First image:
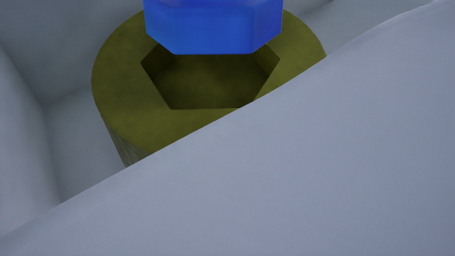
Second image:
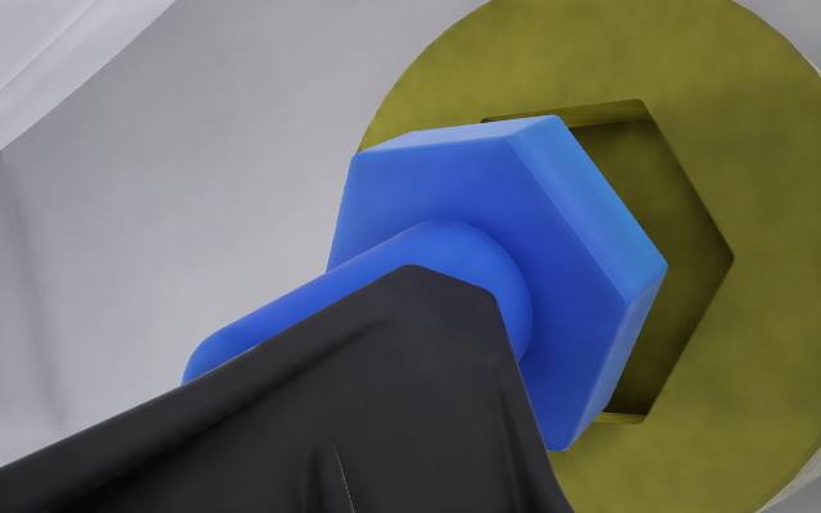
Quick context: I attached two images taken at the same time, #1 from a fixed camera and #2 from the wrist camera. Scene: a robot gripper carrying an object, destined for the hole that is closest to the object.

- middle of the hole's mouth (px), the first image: [210, 60]
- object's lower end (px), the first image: [213, 33]
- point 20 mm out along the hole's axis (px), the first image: [207, 17]
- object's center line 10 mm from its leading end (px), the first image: [213, 5]
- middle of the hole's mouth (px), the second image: [556, 261]
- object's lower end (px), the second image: [507, 266]
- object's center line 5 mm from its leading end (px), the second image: [490, 278]
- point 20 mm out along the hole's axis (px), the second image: [491, 253]
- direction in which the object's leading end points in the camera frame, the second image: [0.55, -0.31, 0.77]
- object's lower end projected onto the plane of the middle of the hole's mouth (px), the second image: [545, 270]
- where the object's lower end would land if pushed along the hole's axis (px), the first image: [215, 58]
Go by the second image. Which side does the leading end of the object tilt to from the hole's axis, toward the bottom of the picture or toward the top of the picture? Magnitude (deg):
22 degrees up
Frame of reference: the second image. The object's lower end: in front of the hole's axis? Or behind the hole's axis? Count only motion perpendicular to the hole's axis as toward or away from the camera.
behind
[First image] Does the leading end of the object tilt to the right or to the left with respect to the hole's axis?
left
